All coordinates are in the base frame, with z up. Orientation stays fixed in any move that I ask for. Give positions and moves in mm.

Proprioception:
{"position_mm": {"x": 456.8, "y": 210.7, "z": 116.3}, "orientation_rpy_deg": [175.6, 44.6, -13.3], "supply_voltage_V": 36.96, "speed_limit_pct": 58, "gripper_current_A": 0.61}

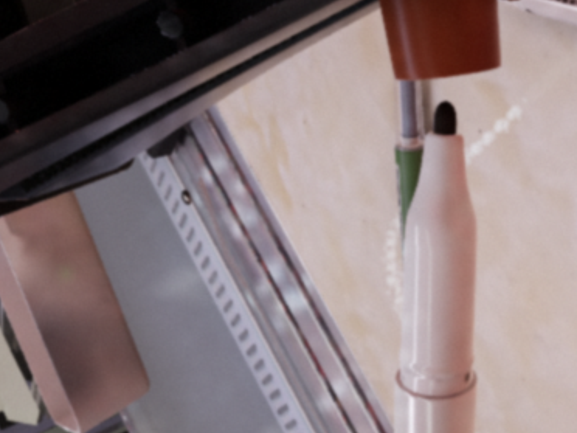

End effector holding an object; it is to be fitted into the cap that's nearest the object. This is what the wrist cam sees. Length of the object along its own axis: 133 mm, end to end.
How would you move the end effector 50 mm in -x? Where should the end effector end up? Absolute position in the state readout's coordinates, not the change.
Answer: {"x": 406.8, "y": 210.7, "z": 116.3}
